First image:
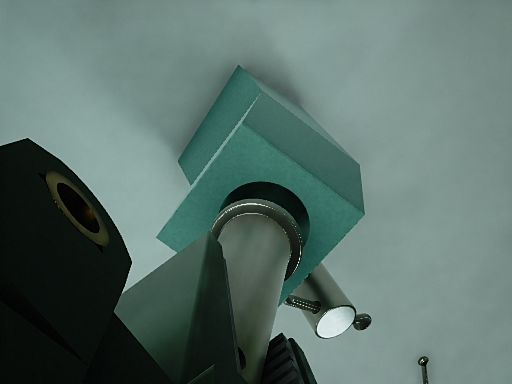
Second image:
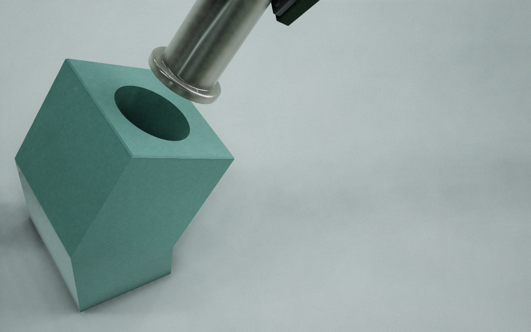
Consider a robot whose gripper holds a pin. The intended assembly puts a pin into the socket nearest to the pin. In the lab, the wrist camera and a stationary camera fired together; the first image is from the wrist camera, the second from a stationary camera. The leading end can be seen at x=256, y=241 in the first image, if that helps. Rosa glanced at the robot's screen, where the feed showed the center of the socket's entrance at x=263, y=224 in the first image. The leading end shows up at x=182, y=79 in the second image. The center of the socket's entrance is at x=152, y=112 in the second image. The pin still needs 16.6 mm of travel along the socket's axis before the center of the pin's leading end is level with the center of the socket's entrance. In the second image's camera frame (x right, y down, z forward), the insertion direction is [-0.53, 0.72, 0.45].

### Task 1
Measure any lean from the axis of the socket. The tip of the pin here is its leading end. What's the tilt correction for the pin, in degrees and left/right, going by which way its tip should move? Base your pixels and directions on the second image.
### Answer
1.5° right

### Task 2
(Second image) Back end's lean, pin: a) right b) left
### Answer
a

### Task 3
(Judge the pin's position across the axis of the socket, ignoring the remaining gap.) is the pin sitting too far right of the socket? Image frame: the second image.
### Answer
yes

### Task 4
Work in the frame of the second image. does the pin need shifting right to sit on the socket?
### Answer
no

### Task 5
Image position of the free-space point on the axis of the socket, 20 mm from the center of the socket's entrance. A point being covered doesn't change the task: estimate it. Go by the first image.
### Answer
x=254, y=256

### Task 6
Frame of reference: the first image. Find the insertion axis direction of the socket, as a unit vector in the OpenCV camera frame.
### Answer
[0.14, -0.37, 0.92]

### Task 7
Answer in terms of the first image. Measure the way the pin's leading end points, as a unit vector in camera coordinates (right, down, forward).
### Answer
[0.16, -0.35, 0.92]

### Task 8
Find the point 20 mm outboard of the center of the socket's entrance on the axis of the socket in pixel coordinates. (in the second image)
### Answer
x=181, y=66

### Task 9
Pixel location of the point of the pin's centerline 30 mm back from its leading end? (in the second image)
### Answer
x=231, y=4

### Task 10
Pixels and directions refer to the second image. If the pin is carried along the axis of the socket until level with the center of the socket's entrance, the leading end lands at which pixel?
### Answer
x=159, y=117

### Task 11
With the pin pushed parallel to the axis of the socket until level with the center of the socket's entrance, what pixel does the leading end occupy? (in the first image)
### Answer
x=263, y=217
